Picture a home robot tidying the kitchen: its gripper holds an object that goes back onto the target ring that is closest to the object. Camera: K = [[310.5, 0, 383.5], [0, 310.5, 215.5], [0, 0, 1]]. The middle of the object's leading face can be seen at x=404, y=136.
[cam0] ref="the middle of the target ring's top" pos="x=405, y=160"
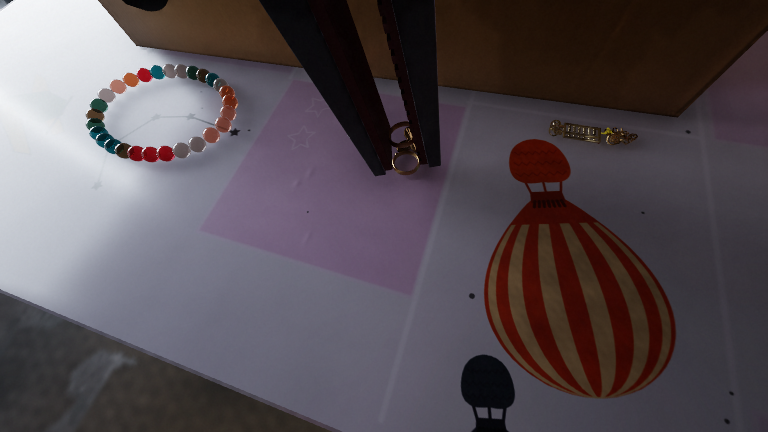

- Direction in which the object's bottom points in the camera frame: [0.25, 0.48, 0.84]
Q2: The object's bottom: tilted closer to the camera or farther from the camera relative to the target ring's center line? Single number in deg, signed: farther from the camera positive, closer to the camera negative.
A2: -3.2
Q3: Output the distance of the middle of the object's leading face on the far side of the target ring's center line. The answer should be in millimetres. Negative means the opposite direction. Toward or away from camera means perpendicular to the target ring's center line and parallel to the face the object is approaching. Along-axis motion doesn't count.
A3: +0.1
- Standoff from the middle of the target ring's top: 15.9 mm
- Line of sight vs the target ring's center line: 36.9 degrees
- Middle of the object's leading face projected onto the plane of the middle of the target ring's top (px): x=405, y=160
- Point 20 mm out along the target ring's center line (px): x=403, y=129
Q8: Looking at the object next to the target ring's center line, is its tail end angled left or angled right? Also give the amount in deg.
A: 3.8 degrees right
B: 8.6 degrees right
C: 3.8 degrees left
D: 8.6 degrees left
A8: D
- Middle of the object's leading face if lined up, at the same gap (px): x=403, y=136
